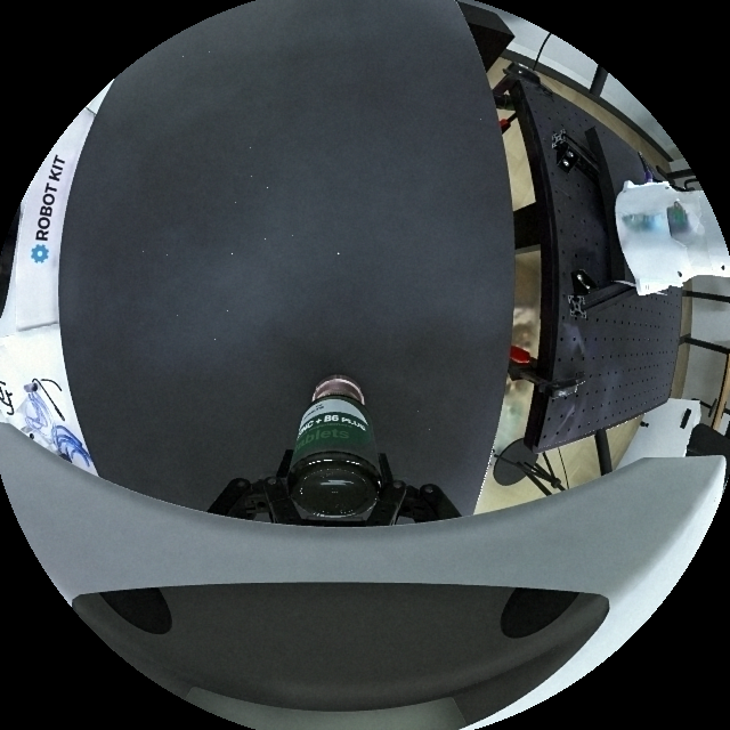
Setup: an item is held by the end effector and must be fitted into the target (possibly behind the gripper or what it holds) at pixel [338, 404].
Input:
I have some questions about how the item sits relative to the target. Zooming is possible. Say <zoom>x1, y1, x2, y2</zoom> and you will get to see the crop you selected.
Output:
<zoom>220, 340, 420, 540</zoom>
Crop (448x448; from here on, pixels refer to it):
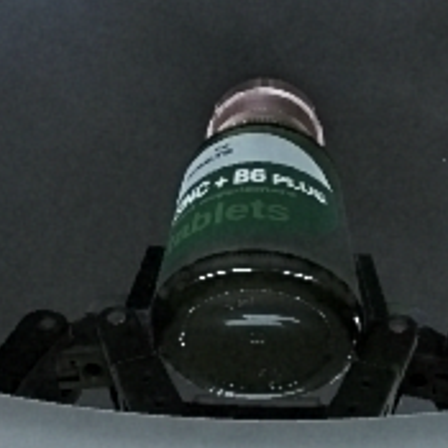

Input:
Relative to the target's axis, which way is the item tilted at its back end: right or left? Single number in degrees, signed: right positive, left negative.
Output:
-1

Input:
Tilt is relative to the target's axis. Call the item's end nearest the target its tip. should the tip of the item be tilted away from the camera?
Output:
yes

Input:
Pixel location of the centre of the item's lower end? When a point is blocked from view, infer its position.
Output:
(263, 156)

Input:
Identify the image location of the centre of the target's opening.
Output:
(264, 144)

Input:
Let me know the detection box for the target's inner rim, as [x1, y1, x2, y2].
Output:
[211, 93, 317, 191]

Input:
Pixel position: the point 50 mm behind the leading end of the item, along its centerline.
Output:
(260, 221)

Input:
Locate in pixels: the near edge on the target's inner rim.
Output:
(265, 92)

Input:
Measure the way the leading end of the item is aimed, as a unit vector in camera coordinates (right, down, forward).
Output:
[-0.07, -0.34, 0.94]

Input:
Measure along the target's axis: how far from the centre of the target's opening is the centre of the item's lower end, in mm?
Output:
Unclear from this far: roughly 0 to 10 mm. A closer look would help.

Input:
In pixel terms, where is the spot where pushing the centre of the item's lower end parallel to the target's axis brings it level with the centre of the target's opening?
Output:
(263, 152)

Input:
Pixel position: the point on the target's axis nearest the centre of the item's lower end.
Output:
(264, 147)
